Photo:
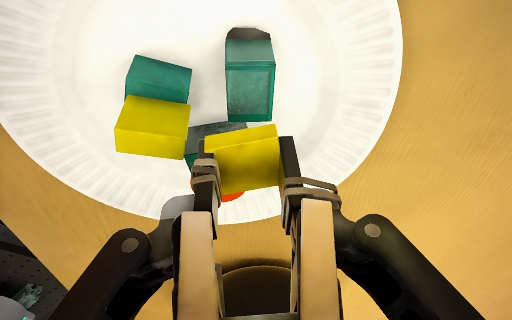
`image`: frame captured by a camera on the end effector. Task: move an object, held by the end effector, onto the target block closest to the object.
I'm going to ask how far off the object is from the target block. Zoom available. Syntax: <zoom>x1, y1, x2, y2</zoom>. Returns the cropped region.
<zoom>120, 0, 330, 210</zoom>
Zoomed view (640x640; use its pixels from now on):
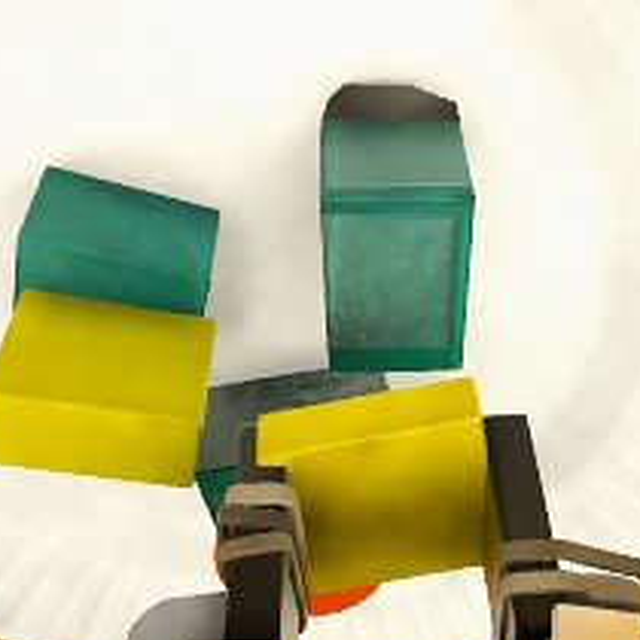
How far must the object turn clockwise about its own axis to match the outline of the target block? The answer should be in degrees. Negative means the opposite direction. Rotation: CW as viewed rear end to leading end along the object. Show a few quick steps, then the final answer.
Across its leading end, its midline runs from (287, 487) to (487, 450)
Matched to the target block, that would run from (283, 473) to (488, 465)
So it's rolled about 12° counterclockwise
Answer: 12
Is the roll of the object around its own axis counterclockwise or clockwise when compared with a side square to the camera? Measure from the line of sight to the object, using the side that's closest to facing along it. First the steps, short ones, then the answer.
Across its leading end, its midline runs from (287, 487) to (487, 450)
Square to the camera, that would run from (284, 477) to (488, 461)
So it's rolled about 8° counterclockwise
Answer: Counterclockwise
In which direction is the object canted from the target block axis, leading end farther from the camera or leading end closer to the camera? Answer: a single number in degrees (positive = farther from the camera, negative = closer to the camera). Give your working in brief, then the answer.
If it were straight, the object would be seen about 45° from end-on
It's seen about 46° from end-on
Its rear end leans 46 - 45 = 1° farther from the camera, so its leading end points closer to the camera
Answer: -1
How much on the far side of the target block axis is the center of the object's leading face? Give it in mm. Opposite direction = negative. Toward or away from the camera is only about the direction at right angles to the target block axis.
9.9
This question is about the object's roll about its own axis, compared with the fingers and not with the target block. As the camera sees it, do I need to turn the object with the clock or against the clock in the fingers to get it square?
with
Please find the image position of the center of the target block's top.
(397, 292)
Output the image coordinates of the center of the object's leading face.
(386, 469)
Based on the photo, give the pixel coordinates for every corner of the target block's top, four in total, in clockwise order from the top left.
(319, 197), (477, 195), (463, 373), (328, 376)
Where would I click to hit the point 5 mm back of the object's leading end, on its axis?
(388, 493)
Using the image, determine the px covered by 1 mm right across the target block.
6.0
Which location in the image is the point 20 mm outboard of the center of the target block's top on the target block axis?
(404, 368)
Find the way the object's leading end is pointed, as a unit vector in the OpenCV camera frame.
[-0.08, -0.72, 0.69]
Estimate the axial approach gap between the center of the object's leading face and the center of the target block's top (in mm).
31.5 mm
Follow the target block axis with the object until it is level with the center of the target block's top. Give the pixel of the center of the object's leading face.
(379, 341)
